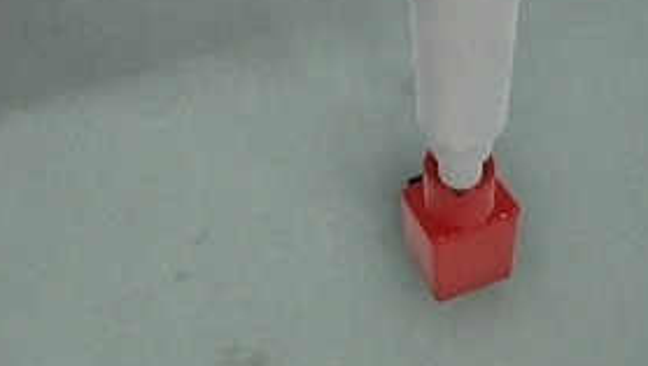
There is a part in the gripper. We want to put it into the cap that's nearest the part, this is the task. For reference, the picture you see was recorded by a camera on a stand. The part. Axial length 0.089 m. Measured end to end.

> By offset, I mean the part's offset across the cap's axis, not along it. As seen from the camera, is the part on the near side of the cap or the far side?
near
